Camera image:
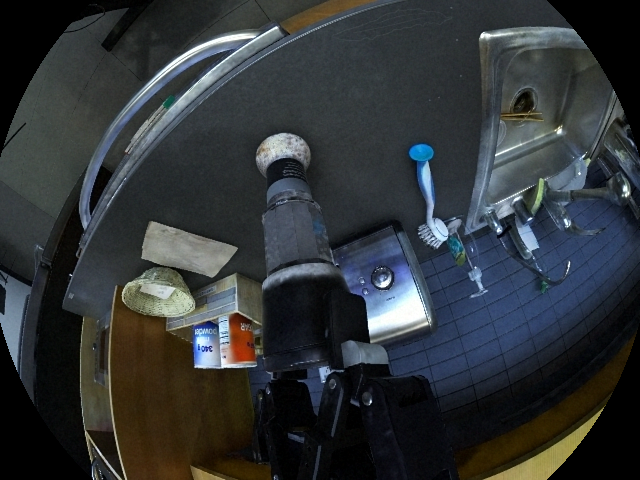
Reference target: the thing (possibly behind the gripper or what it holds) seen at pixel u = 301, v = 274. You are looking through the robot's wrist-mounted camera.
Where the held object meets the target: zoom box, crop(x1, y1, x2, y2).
crop(90, 190, 340, 440)
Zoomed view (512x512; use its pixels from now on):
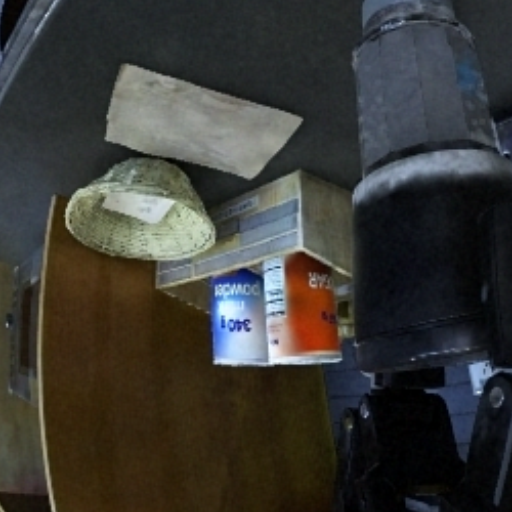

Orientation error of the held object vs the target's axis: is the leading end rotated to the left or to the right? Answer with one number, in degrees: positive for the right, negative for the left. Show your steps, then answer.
Leading end at (435, 187)
50 mm back along its center line: (467, 352)
If it were straight, that would be at (465, 352)
The difference has a component of 1.6 px to the right
At about 3.72 px/mm, that's 1.6 / 3.72 = 0.4 mm
Its back end leans asin(0.4 / 50) = 0° that way
=> 0

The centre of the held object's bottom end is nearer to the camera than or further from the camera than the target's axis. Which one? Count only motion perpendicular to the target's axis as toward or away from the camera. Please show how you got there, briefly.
Leading end at (435, 187), target at (433, 173)
Gap along the axis ≈ 12.0 mm
Pushed straight on, it lands at (429, 152)
Its miss has a component of 21.5 px nearer to the camera
Scale that way ≈ 1.28 px/mm
Offset = 21.5 / 1.28 = 16.8 mm
=> nearer

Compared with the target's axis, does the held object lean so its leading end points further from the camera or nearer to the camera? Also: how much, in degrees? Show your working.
If it were straight, the held object would be seen about 68° from end-on
It's seen about 68° from end-on
Its back end leans 68 - 68 = 0°
=> 0°

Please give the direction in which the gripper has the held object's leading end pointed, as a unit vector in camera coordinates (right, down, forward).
[-0.20, -0.83, 0.53]

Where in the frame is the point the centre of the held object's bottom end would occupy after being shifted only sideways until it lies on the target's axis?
(439, 205)
